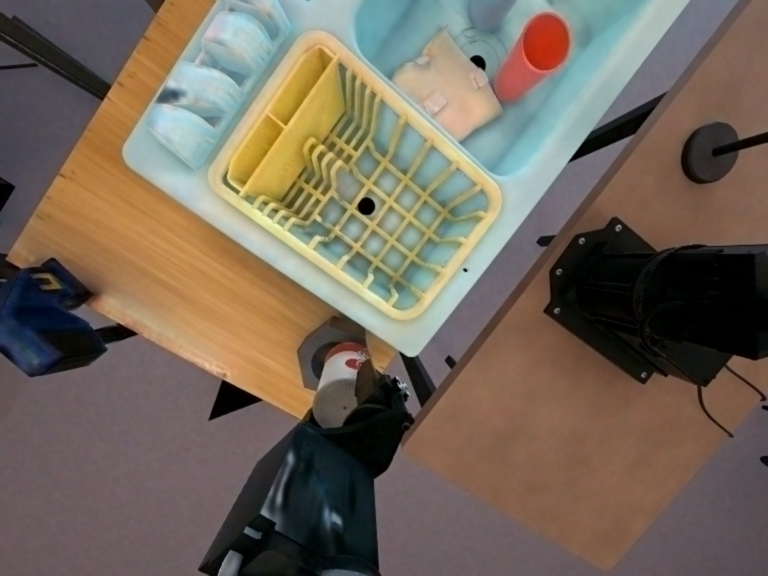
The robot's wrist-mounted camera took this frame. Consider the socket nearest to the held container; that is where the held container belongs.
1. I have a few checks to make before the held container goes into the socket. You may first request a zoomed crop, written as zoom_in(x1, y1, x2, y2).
zoom_in(260, 270, 410, 420)
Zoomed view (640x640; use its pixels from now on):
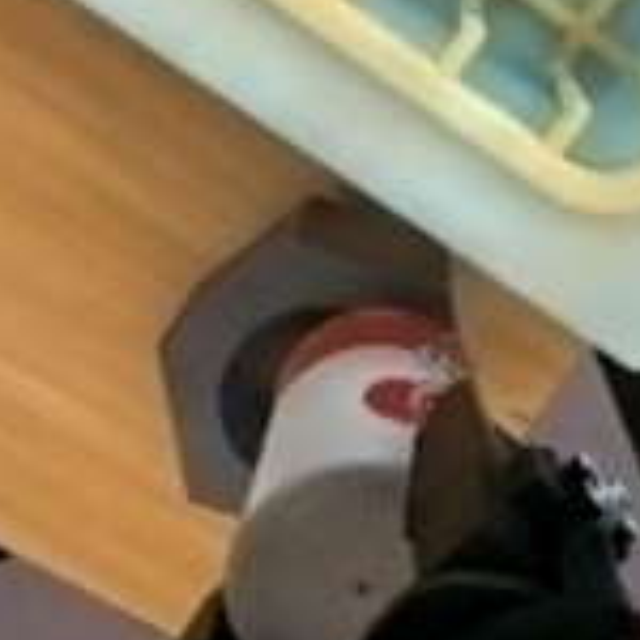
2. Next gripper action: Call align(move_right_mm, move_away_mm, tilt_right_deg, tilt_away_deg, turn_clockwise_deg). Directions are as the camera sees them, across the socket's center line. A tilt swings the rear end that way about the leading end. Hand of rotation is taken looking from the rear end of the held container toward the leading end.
align(-13.8, 9.5, -1, -4, 0)
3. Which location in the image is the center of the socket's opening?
[319, 400]
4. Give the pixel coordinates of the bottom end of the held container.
[379, 401]
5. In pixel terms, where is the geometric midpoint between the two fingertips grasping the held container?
[369, 534]
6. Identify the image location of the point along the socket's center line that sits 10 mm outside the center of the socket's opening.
[314, 421]
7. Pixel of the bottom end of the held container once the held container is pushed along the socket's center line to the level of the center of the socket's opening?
[382, 370]
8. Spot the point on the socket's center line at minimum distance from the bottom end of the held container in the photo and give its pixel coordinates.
[311, 433]
